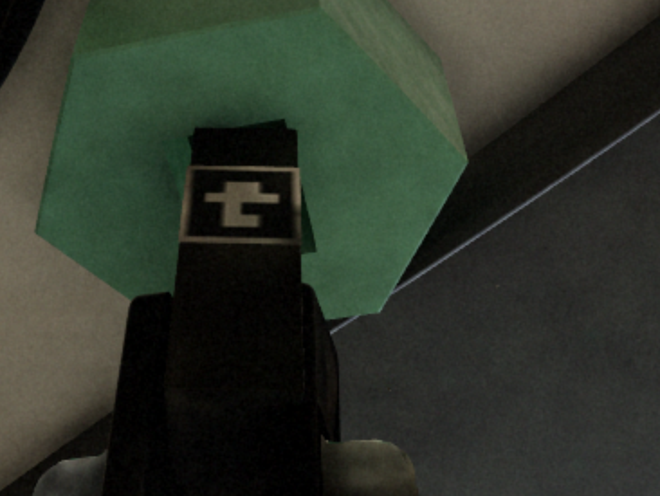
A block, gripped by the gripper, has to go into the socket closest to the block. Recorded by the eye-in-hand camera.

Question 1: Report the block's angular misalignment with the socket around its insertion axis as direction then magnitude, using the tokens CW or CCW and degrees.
CW 14
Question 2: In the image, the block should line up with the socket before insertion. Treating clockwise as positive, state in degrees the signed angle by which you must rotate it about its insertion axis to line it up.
-14°
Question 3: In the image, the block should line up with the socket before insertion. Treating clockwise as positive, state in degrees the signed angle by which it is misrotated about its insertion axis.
+14°
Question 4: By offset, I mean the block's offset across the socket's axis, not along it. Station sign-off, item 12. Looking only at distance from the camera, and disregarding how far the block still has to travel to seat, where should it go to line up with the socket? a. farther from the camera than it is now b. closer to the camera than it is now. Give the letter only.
a
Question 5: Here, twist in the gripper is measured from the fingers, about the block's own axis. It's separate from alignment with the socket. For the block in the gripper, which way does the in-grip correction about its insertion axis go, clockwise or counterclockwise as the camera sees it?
counterclockwise
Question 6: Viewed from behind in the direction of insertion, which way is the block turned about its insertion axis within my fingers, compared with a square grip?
Clockwise
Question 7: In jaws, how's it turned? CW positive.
+14°
